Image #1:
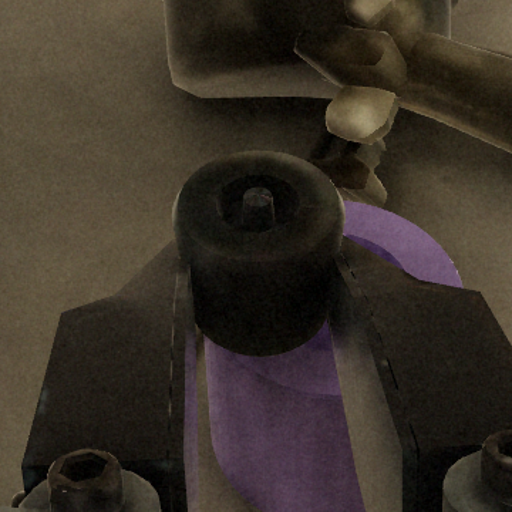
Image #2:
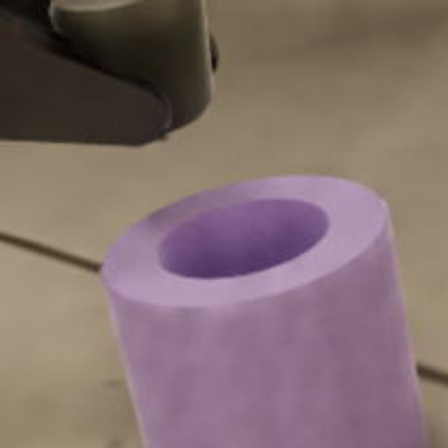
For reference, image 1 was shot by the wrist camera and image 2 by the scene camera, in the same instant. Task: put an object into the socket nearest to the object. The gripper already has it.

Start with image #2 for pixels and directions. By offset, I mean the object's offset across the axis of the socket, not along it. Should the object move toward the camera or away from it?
toward

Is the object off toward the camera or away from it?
away

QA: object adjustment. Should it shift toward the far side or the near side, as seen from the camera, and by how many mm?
Near side, 16.6 mm

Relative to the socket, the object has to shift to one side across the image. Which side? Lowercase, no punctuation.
right

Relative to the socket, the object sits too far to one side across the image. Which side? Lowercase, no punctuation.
left

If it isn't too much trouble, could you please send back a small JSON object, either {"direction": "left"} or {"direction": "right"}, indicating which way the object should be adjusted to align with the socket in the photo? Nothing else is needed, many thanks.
{"direction": "right"}
